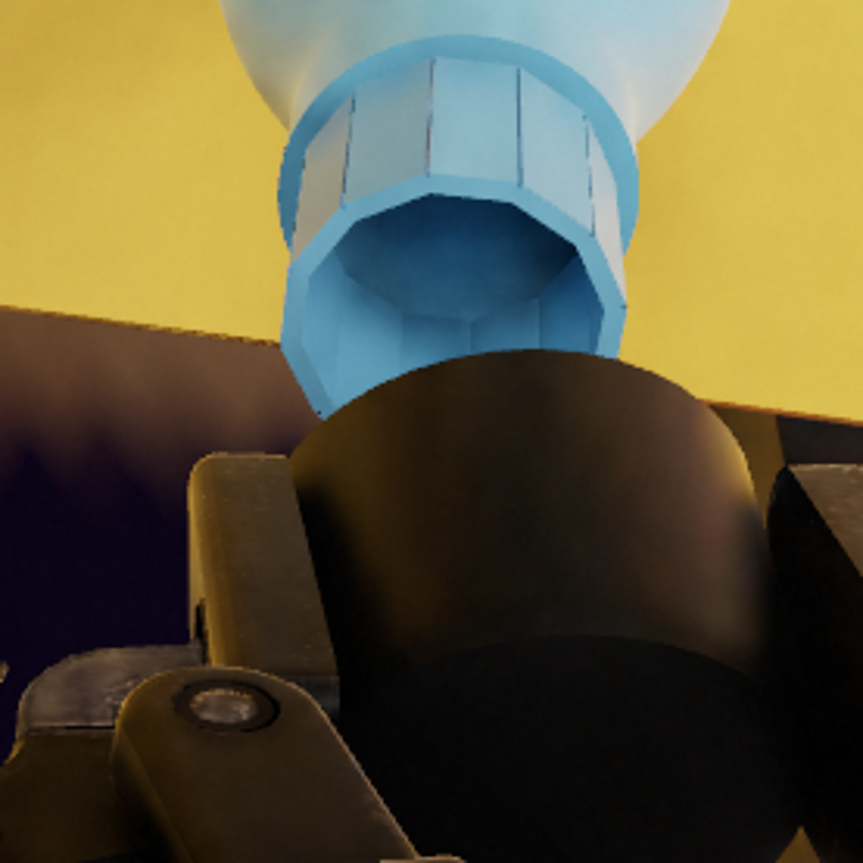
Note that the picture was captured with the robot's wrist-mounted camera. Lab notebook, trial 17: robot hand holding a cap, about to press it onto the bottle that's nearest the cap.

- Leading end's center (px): (504, 530)
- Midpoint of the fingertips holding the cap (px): (507, 569)
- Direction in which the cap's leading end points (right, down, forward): [0.01, -0.68, 0.73]
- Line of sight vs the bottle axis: 30.6 deg
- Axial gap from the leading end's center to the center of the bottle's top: 38.9 mm
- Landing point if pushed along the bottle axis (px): (501, 281)
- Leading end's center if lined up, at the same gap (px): (443, 579)
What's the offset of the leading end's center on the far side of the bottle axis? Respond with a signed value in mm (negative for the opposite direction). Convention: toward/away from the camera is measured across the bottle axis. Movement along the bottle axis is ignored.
-4.9
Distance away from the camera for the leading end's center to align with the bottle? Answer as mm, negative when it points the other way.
+4.9
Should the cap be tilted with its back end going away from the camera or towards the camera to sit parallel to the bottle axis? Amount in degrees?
Towards, 10.4 deg
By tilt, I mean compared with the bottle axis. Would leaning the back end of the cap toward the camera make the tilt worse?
No
